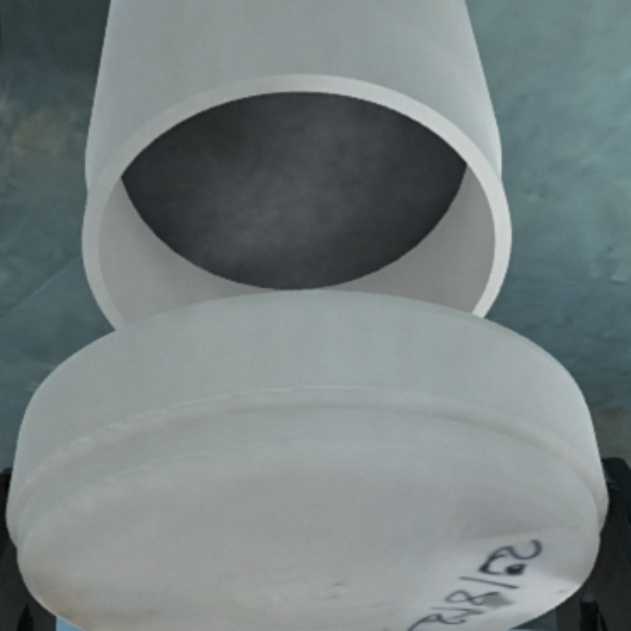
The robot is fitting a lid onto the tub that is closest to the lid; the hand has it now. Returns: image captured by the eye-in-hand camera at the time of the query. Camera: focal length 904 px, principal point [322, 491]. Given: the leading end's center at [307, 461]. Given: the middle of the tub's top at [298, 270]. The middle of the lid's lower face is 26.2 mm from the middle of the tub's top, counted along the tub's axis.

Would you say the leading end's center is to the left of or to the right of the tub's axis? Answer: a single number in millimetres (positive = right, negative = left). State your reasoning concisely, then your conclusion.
Leading end at [307, 461], tub at [298, 270]
Gap along the axis ≈ 26.2 mm
Pushed straight on, it lands at [300, 297]
Its miss has a component of 0.4 px right
Scale that way ≈ 7.81 px/mm
Offset = 0.4 / 7.81 = 0.1 mm
So: 0.1
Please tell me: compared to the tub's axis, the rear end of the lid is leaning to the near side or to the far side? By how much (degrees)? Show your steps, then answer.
Leading end at [307, 461]
10 mm back along its center line: [309, 542]
If it were straight, that would be at [310, 537]
The difference has a component of 5.4 px to the far side
At about 4.63 px/mm, that's 5.4 / 4.63 = 1.2 mm
Its rear end leans asin(1.2 / 10) = 7° that way, so its leading end points to the near side
So: 7 degrees to the far side
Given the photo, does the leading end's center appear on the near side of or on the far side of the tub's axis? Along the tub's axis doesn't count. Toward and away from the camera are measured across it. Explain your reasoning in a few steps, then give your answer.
Leading end at [307, 461], tub at [298, 270]
Gap along the axis ≈ 26.2 mm
Pushed straight on, it lands at [300, 297]
Its miss has a component of 26.3 px to the far side
Scale that way ≈ 5.78 px/mm
Offset = 26.3 / 5.78 = 4.6 mm
So: far side
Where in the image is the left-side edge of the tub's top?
[85, 279]
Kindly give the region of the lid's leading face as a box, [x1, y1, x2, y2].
[21, 283, 587, 564]
